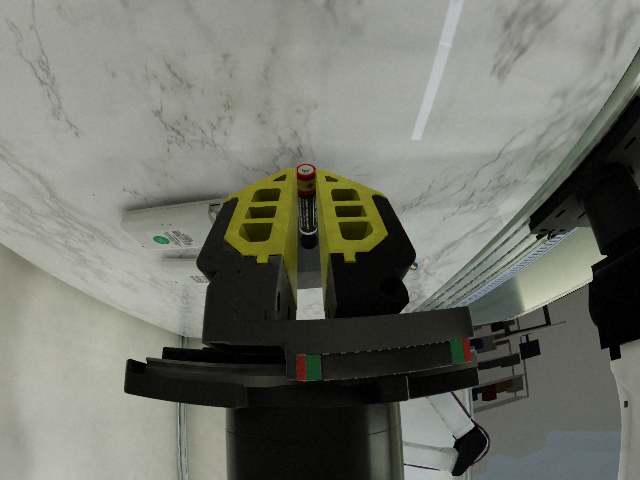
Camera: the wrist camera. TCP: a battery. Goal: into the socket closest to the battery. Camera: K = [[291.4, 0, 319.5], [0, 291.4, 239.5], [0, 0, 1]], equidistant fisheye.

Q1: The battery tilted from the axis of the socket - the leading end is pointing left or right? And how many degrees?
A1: 1.0° left
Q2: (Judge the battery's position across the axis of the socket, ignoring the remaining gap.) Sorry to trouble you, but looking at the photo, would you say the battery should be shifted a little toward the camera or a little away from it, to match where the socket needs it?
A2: away
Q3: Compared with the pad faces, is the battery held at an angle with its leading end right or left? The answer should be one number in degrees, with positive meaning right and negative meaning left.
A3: -0.1
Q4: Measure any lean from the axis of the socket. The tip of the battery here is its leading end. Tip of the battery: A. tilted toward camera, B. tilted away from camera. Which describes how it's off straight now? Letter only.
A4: A
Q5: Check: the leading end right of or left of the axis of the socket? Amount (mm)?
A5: 0.3 mm right
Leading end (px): (308, 228)
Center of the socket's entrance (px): (308, 240)
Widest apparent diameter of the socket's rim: 19 px
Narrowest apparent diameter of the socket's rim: 17 px
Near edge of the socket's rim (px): (309, 249)
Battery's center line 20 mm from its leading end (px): (307, 204)
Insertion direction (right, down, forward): [0.00, 0.45, 0.89]
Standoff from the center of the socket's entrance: 18.8 mm
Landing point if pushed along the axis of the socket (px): (309, 243)
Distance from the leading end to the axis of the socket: 2.0 mm
